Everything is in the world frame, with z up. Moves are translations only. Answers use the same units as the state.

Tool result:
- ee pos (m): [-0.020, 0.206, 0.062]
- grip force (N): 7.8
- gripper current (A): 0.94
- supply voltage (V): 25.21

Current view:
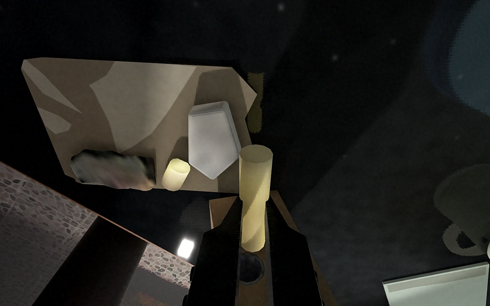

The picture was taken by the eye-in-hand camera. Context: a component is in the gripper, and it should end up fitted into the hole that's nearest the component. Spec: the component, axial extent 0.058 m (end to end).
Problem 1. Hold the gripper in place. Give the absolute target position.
[-0.020, 0.206, 0.062]
